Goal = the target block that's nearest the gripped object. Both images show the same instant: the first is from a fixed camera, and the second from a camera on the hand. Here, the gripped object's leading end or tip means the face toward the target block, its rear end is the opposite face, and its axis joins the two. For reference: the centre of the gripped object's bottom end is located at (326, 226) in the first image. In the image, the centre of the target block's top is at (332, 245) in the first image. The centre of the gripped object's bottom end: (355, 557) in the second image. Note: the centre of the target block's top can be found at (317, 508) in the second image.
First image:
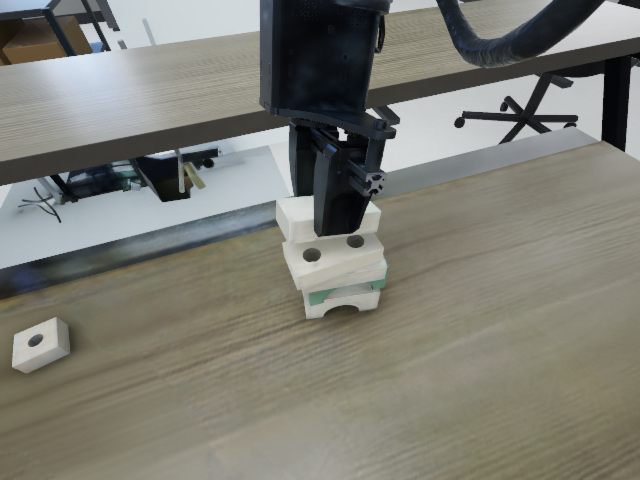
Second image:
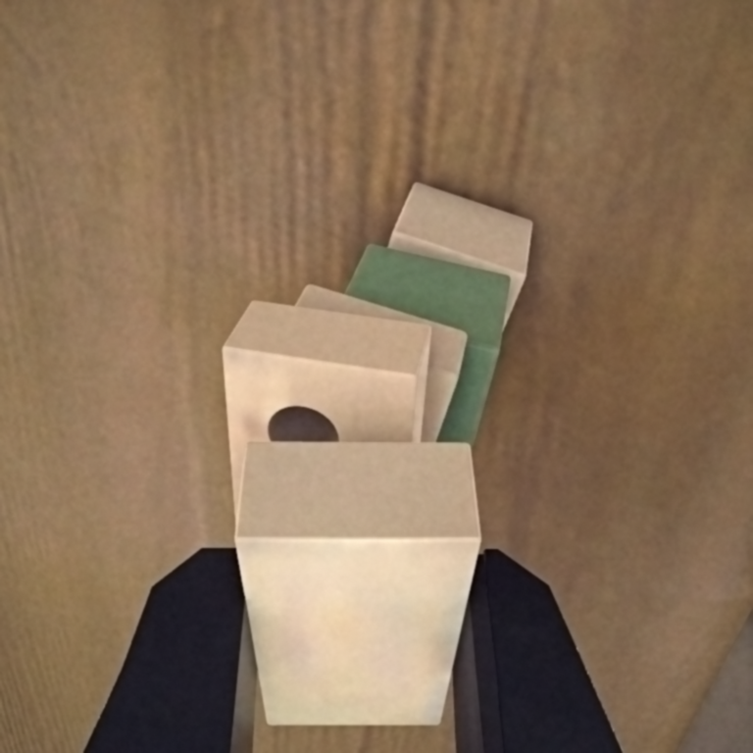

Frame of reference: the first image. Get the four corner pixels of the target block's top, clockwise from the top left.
(281, 242), (364, 217), (385, 248), (295, 278)
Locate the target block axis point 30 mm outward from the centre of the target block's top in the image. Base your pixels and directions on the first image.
(332, 211)
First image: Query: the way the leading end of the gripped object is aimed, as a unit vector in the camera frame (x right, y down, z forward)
[-0.08, 0.84, 0.54]
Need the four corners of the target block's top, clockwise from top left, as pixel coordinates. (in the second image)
(219, 344), (419, 375), (396, 640), (239, 610)
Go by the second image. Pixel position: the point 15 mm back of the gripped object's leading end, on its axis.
(355, 649)
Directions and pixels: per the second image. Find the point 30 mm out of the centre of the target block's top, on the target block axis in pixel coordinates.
(261, 657)
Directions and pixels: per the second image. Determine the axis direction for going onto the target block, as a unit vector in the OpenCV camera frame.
[0.20, -0.56, 0.80]
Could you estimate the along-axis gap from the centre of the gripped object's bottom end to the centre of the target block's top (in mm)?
9.5 mm
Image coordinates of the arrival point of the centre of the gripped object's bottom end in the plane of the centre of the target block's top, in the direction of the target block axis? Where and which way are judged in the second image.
(368, 515)
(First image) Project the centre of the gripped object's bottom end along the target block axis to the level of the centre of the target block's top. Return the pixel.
(326, 236)
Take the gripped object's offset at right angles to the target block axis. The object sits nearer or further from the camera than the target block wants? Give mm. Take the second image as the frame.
Nearer, 2.3 mm.
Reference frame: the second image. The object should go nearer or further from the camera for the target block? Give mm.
Further, 2.3 mm.
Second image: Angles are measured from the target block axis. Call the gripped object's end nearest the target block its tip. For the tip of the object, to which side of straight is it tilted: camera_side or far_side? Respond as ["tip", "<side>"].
["tip", "camera_side"]
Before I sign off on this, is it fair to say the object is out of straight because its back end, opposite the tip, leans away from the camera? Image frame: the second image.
Yes
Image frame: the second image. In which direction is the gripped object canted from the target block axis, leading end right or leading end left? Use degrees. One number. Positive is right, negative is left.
-15.1
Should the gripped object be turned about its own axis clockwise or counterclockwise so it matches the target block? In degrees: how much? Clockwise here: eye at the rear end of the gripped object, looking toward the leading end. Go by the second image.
Counterclockwise, 0.4°
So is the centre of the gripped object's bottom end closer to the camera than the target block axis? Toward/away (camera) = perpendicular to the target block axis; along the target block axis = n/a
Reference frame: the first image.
No
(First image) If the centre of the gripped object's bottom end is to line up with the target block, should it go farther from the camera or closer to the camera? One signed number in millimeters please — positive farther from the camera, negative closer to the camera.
-7.8
